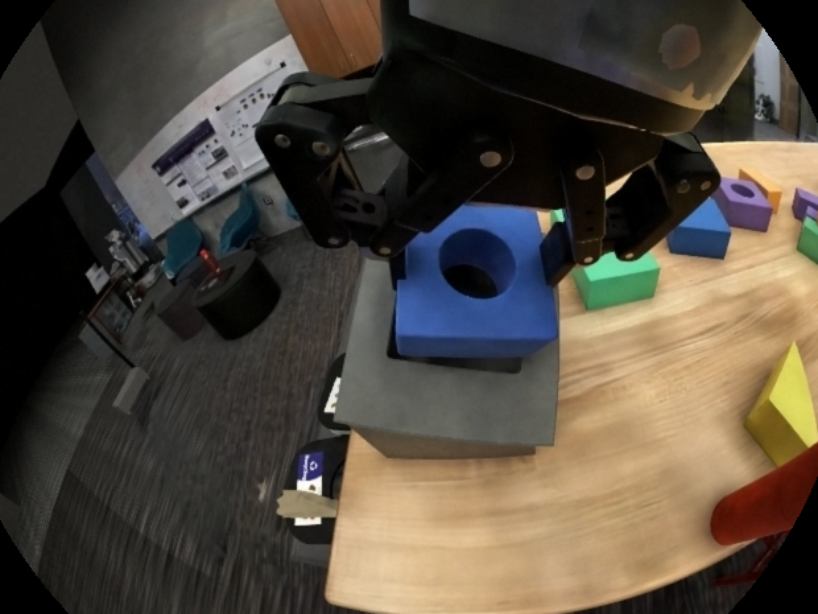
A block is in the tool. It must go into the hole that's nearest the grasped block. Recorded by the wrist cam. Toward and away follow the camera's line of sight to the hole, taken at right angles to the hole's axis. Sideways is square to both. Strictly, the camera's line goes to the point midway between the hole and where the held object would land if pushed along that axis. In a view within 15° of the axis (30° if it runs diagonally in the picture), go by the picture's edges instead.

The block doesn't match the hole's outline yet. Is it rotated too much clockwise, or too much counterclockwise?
It's rotated too much counterclockwise.
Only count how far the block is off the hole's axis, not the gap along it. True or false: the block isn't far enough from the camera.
False
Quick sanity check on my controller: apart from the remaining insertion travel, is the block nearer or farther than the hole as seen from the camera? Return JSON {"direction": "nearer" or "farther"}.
{"direction": "farther"}
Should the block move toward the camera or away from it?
toward
